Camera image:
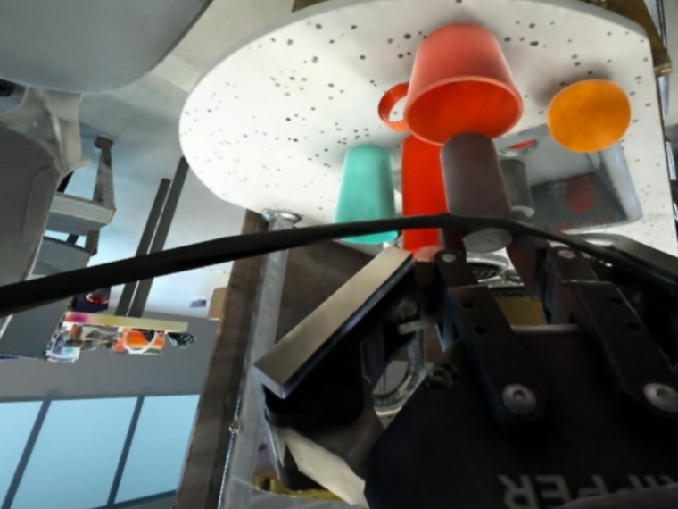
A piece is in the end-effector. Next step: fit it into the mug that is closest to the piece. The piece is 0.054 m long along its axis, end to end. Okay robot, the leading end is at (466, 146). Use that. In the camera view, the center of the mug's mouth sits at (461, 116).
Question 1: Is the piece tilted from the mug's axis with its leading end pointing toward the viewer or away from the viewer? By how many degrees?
9° away
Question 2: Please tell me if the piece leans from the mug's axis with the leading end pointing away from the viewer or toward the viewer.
away
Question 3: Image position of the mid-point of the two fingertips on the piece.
(479, 227)
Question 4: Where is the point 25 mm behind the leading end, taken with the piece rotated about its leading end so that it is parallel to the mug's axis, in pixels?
(469, 190)
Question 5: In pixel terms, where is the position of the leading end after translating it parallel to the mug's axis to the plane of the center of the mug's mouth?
(464, 130)
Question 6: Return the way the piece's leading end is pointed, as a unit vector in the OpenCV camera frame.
[-0.02, -0.79, 0.61]
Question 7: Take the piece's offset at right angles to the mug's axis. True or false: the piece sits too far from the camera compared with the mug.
True
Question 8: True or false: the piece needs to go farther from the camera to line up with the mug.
False
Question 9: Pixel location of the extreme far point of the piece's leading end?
(467, 161)
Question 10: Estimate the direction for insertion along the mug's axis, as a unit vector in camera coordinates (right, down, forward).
[0.03, -0.89, 0.46]
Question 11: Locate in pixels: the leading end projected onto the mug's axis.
(462, 133)
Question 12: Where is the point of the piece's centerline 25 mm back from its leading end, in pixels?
(474, 186)
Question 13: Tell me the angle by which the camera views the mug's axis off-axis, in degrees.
54
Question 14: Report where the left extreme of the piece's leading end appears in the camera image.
(442, 149)
